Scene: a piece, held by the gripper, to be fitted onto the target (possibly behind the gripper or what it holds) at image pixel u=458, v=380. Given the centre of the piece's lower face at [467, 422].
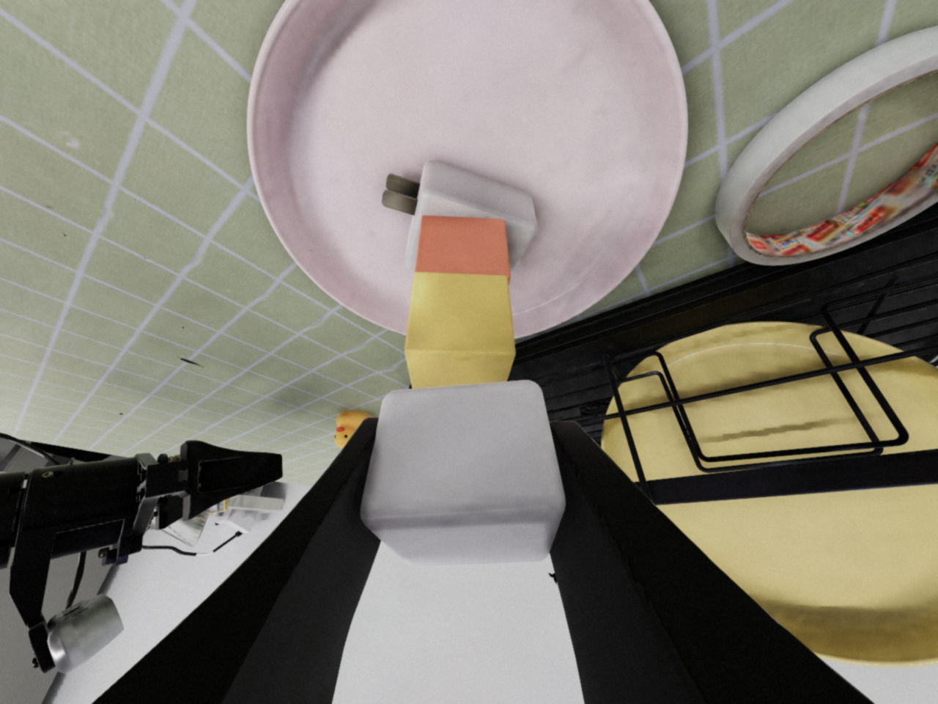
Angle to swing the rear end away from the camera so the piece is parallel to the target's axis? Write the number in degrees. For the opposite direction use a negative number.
11
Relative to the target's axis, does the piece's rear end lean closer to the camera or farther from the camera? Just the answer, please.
Closer
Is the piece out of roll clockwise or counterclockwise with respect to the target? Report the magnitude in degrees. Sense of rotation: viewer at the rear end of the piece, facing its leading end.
9 deg counterclockwise
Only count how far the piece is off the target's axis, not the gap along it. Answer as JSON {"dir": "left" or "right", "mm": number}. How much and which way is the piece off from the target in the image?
{"dir": "right", "mm": 2.7}
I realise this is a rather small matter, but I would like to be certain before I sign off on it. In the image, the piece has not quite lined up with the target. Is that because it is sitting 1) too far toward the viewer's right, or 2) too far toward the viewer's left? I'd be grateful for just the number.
1
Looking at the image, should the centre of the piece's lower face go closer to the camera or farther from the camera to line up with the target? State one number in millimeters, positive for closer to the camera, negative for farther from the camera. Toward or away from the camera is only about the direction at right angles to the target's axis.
-22.3
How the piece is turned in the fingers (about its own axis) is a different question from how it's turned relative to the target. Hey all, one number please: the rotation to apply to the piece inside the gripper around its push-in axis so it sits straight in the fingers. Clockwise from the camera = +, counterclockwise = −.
8°
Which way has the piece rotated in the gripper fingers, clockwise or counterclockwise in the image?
Counterclockwise
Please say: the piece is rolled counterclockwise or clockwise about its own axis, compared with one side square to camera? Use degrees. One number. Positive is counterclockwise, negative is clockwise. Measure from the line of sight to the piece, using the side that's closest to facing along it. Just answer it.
5
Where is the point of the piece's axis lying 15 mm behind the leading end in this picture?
[469, 484]
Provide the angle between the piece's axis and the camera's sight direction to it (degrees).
59
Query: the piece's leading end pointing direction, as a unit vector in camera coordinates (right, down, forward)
[-0.02, -0.72, 0.69]
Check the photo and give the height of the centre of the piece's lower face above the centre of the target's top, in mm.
23.7
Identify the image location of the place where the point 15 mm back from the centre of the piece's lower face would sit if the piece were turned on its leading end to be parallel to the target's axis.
[468, 488]
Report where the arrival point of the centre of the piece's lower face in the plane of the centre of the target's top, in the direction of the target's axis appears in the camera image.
[467, 343]
